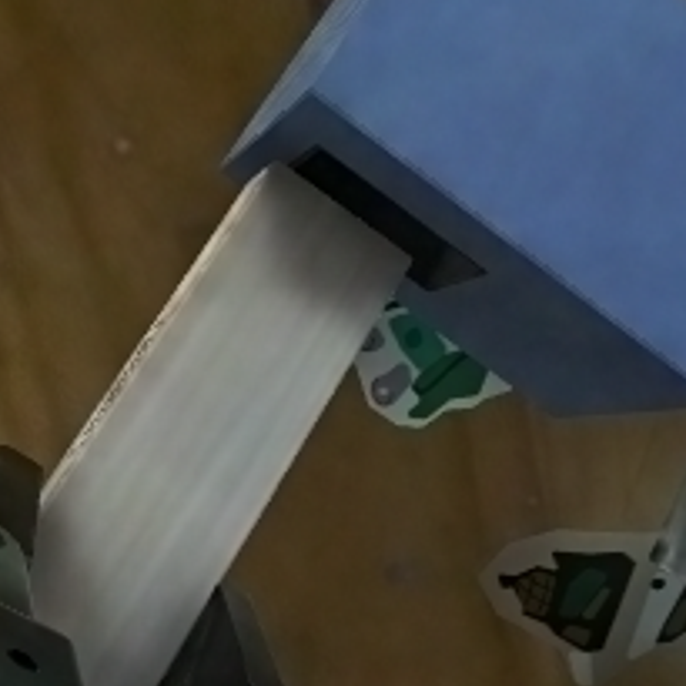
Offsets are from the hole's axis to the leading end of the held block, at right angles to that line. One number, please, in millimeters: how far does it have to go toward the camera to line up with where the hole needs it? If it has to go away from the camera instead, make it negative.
+4.7 mm

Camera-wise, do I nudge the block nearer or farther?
nearer

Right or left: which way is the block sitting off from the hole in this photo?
left

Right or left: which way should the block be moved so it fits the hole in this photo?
right
